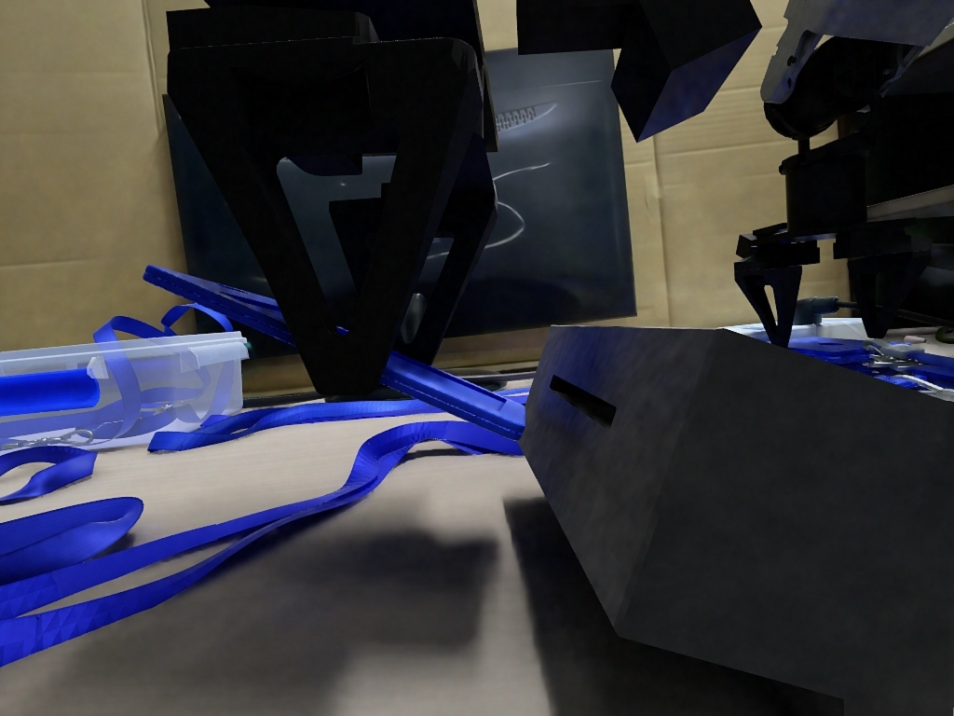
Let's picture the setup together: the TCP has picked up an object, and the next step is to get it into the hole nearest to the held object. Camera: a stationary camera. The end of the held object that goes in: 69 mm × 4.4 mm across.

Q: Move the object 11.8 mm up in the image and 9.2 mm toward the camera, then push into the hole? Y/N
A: No. Swing the object's back end 6° down in the image and 9° toward the camera, pivoting on its leading end. Roll it 2° clockwise, as seen from its back end. Then make that move, and guide it straight in.
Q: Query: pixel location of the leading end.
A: (523,420)
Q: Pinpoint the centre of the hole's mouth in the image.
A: (574,395)
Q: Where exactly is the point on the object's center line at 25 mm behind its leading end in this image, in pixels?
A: (450,389)
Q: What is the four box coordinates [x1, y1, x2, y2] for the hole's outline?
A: [548, 374, 617, 431]
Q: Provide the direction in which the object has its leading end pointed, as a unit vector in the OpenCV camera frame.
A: [0.92, 0.39, -0.10]
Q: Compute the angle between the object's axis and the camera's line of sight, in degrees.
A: 88
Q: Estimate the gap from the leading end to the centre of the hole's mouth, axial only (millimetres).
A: 10.6
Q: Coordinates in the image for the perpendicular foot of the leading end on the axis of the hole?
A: (540,385)
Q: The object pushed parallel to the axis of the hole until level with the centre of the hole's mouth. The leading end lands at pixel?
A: (555,430)
